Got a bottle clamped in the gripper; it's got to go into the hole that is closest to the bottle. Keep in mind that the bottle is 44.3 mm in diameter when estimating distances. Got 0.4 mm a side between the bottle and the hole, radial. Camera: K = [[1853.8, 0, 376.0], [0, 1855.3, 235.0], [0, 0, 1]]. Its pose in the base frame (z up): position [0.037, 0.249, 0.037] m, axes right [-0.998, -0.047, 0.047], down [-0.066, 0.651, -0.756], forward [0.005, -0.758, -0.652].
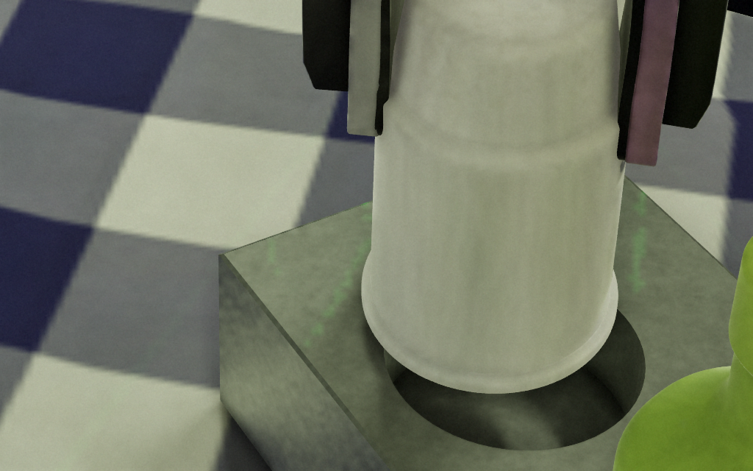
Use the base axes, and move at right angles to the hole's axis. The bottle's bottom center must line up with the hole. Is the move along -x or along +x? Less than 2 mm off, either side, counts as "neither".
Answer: -x
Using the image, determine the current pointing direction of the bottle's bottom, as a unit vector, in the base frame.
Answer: [-0.04, -0.11, -0.99]
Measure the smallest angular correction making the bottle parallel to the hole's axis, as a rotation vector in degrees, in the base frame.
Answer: [6, -2, 0]
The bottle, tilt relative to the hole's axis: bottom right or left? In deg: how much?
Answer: 1° right
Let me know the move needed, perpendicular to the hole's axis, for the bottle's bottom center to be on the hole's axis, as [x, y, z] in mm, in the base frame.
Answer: [-4.9, 8.0, 0.0]
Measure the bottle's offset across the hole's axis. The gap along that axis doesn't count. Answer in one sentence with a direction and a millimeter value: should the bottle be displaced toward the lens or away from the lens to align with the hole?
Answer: It should be displaced 7.5 mm toward the lens.
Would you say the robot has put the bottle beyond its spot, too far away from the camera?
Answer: Yes
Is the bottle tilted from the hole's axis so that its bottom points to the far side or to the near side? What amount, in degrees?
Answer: 6° to the far side
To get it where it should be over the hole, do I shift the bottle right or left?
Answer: right
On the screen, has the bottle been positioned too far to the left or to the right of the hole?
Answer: It has been positioned too far to the left.
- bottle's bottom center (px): (488, 294)
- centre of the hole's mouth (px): (514, 353)
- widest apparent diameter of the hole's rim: 263 px
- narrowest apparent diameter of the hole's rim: 181 px
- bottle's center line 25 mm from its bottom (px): (496, 193)
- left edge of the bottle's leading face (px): (362, 280)
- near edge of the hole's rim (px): (503, 449)
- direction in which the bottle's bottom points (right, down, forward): [-0.01, 0.68, 0.73]
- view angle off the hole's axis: 46°
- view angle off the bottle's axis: 42°
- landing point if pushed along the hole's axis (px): (486, 319)
